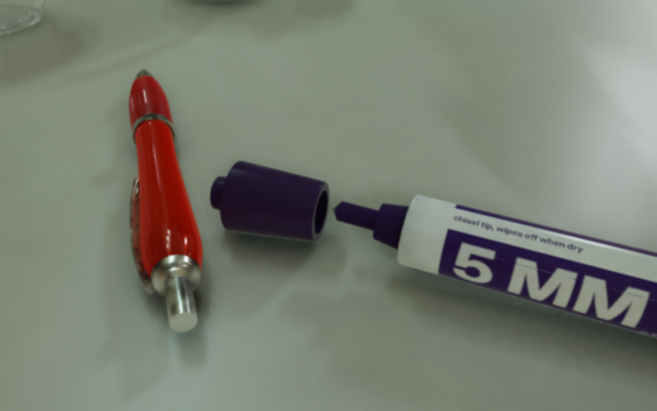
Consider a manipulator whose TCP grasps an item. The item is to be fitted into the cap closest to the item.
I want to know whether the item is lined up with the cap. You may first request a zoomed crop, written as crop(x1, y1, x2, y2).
crop(300, 140, 490, 330)
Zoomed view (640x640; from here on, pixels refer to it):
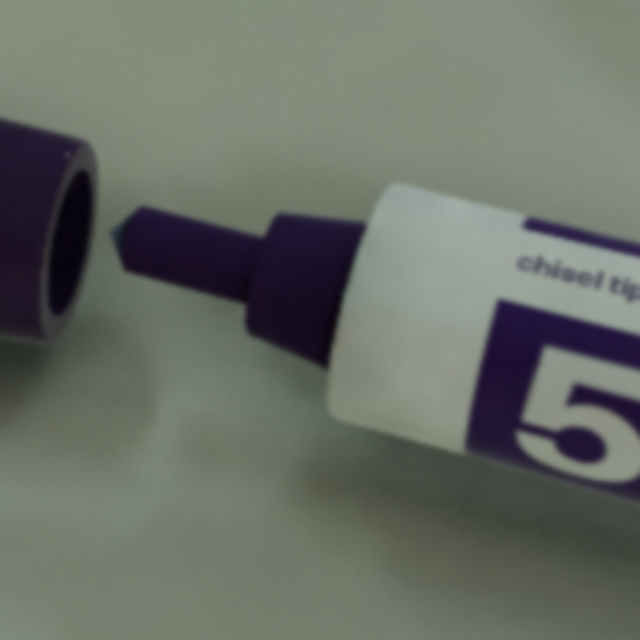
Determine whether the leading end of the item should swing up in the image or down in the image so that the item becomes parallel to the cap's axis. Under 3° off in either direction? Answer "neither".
down
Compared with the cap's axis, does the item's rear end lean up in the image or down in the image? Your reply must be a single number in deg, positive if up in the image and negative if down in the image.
-4
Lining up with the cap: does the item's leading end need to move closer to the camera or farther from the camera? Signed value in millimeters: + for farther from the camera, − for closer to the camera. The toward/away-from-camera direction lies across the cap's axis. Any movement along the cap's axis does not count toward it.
3.6
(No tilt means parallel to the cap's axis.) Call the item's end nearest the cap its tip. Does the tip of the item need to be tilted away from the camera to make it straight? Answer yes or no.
no
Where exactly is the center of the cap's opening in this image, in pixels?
(70, 242)
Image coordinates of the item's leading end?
(109, 231)
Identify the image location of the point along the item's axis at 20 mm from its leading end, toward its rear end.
(374, 302)
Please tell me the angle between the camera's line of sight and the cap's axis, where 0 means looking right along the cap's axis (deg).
76
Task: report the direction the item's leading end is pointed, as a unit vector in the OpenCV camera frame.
[-0.93, -0.25, 0.29]
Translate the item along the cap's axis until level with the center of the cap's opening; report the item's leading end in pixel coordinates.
(62, 223)
